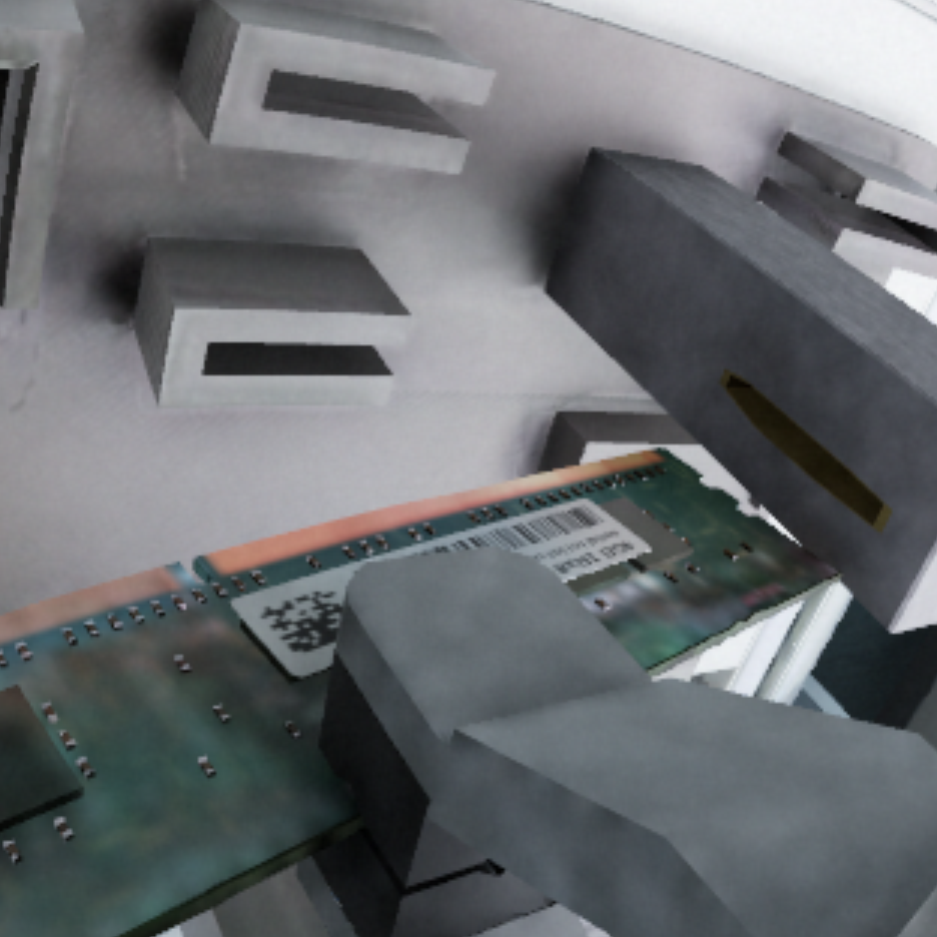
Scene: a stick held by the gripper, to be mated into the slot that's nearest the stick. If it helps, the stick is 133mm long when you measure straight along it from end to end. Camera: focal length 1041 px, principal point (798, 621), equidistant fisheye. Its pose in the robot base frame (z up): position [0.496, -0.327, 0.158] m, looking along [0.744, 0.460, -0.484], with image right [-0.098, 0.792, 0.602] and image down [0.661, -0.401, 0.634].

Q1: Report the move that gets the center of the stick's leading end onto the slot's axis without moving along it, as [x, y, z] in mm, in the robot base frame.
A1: [-8.9, 3.3, -1.2]
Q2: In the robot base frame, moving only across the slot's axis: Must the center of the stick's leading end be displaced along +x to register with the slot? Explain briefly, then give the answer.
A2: Move down in the image ≈ -8.4 mm, along [0.75, -0.28, 0.60]
Move farther from the camera ≈ -4.7 mm, along [0.56, -0.21, -0.80]
x: -8.4 × 0.75 + -4.7 × 0.56 = -8.9 mm
Final answer: no
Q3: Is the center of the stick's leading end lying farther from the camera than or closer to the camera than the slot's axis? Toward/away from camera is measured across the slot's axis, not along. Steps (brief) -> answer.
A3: Leading end at (747, 511), slot at (797, 444)
Gap along the axis ≈ 5.5 mm
Pushed straight in, it lands at (777, 508)
Its miss has a component of 24.5 px farther from the camera
Scale that way ≈ 5.21 px/mm
Offset = 24.5 / 5.21 = 4.7 mm
Final answer: farther
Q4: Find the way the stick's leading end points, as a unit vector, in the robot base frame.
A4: [0.40, 0.87, -0.29]
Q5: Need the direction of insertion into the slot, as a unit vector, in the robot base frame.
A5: [0.35, 0.94, 0.00]
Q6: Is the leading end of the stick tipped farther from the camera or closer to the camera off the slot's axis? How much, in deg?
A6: farther, 16°
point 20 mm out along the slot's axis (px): (678, 449)
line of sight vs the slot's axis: 45°
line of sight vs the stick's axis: 33°
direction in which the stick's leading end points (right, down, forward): [0.48, -0.26, 0.84]
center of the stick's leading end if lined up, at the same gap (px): (767, 446)
